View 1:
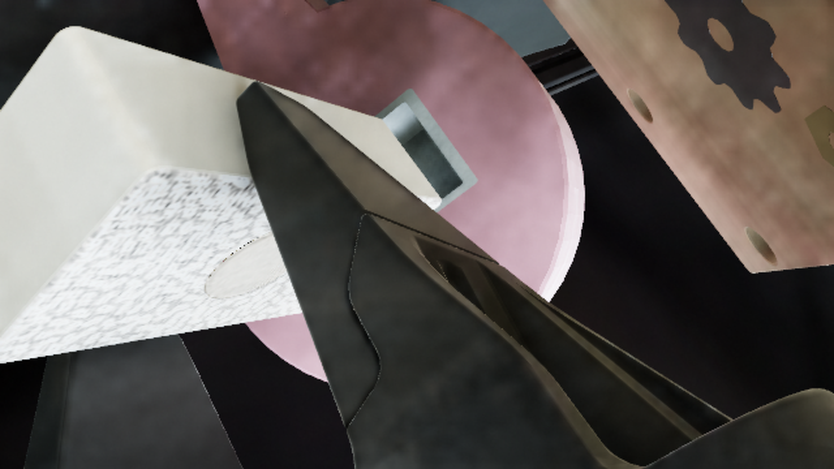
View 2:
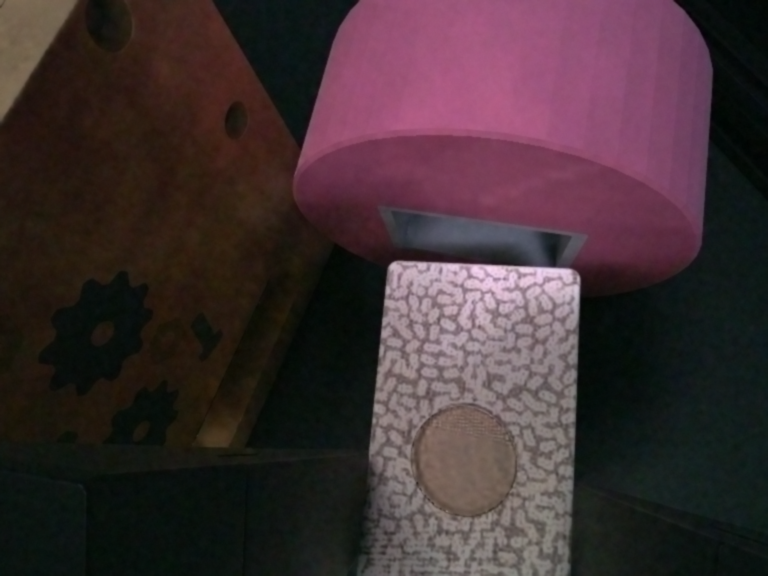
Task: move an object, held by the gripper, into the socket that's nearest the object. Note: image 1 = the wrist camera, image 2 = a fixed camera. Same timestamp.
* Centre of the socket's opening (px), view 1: (367, 193)
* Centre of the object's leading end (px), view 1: (352, 217)
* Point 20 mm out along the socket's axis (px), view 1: (324, 188)
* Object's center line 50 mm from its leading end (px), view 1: (158, 208)
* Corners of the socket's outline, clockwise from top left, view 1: (279, 203), (405, 100), (463, 183), (329, 283)
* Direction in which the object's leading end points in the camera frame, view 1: [0.45, 0.00, 0.90]
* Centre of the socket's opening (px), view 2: (477, 241)
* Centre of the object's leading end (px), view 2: (482, 275)
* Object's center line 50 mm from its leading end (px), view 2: (464, 526)
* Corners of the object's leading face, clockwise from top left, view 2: (389, 258), (582, 268), (565, 290), (406, 280)
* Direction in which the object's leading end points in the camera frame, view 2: [0.11, -0.98, 0.18]
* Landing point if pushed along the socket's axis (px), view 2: (489, 235)
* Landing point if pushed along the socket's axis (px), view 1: (369, 218)
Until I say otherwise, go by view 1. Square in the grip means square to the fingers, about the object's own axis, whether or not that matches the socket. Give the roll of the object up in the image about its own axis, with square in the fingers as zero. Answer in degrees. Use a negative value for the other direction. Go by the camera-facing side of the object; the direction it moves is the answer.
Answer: 1
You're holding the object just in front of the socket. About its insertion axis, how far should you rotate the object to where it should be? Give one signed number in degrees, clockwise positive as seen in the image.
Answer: +3°
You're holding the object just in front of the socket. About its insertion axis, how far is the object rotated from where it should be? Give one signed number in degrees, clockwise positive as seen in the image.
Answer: -3°
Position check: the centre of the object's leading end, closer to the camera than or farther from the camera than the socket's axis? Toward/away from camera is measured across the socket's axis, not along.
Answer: Closer
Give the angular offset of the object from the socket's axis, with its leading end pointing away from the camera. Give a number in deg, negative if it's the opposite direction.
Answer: -7
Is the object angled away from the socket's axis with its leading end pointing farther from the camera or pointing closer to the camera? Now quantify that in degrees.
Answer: Closer, 7 degrees
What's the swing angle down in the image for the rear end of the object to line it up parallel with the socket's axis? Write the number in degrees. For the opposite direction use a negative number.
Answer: 0
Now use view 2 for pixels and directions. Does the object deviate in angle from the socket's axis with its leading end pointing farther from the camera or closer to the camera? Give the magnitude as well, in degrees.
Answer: Closer, 5 degrees
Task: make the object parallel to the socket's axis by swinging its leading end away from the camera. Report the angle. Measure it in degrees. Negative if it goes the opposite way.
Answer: 5
